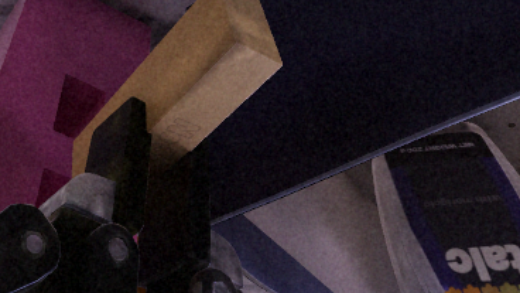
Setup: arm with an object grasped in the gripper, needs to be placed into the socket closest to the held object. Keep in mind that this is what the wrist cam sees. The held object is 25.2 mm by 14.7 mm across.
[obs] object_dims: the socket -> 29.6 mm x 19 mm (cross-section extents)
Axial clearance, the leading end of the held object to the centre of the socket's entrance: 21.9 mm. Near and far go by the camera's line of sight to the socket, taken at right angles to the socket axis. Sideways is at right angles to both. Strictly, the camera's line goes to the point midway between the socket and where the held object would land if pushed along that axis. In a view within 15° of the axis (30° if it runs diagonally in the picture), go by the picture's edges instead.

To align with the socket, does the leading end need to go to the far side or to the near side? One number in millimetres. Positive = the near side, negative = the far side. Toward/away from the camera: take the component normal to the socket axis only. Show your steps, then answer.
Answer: Leading end at (91, 181), socket at (61, 215)
Gap along the axis ≈ 21.9 mm
Pushed straight in, it lands at (60, 213)
Its miss has a component of 0.7 px to the far side
Scale that way ≈ 2.56 px/mm
Offset = 0.7 / 2.56 = 0.3 mm
=> 0.3

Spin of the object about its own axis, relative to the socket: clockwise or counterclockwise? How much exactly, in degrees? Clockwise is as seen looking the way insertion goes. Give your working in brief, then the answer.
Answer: Across its leading end, its midline runs from (71, 174) to (112, 188)
Matched to the socket, that would run from (71, 172) to (111, 190)
So it's rolled about 6° counterclockwise
=> Counterclockwise, 6°

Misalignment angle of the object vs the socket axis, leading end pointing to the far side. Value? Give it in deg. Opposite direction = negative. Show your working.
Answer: If it were straight, the object would be seen about 41° from end-on
It's seen about 45° from end-on
Its rear end leans 45 - 41 = 4° to the far side, so its leading end points to the near side
=> -4

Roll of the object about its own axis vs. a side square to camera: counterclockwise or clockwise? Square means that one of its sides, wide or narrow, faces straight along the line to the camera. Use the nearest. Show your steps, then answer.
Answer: Across its leading end, its midline runs from (71, 174) to (112, 188)
Square to the camera, that would run from (75, 164) to (108, 199)
So it's rolled about 35° counterclockwise
=> Counterclockwise

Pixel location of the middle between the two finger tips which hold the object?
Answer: (149, 133)

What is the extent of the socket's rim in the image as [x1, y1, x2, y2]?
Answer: [25, 167, 91, 268]

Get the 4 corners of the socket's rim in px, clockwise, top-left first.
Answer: (43, 167), (91, 187), (80, 268), (25, 248)
